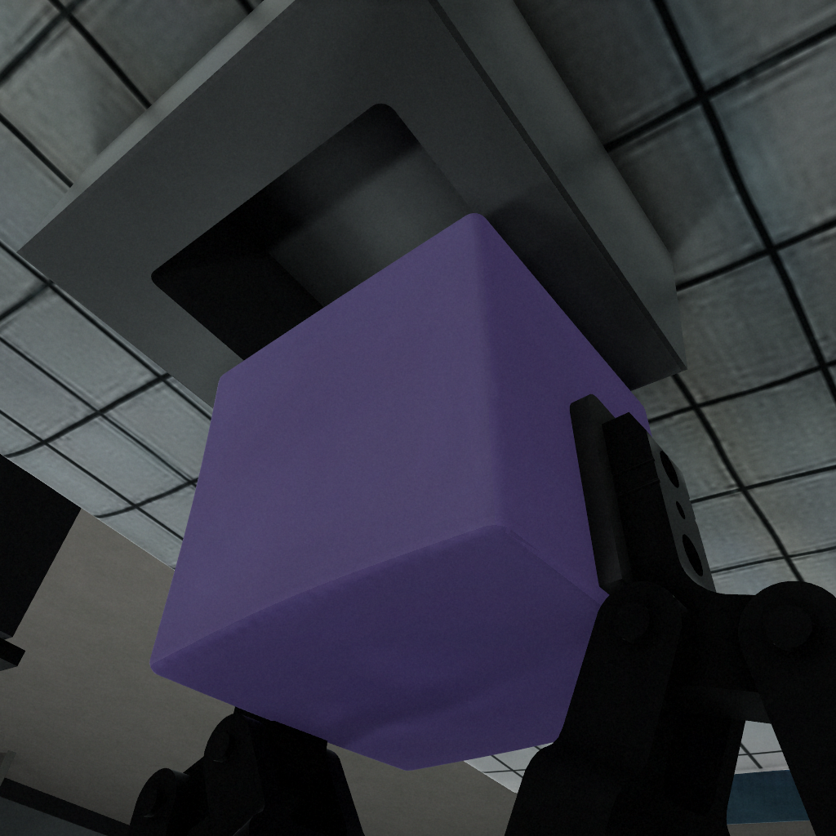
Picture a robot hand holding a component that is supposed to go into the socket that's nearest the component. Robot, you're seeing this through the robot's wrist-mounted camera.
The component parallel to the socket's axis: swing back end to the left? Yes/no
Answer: yes
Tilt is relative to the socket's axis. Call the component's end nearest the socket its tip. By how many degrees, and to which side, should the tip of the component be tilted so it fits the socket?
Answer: 8.0° to the right
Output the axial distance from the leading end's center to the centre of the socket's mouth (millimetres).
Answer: 9.7
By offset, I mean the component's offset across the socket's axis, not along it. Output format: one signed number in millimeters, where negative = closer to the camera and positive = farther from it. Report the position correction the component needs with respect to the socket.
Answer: -9.1
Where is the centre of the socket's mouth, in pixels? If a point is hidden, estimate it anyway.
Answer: (363, 314)
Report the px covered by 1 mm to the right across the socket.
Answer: 4.5
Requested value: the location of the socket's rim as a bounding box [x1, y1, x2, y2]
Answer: [144, 97, 583, 452]
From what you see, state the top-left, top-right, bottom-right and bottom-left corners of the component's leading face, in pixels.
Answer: (214, 374), (476, 203), (647, 407), (410, 512)
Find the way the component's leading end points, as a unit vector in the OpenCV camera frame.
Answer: [0.00, -0.75, 0.66]
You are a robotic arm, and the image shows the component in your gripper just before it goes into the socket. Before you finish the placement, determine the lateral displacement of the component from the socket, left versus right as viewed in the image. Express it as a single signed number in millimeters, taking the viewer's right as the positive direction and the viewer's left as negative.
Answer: +19.7 mm
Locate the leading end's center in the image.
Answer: (436, 391)
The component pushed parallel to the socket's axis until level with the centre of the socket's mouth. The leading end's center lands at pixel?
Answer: (441, 362)
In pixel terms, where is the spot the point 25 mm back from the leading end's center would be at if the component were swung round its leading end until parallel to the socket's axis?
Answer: (421, 478)
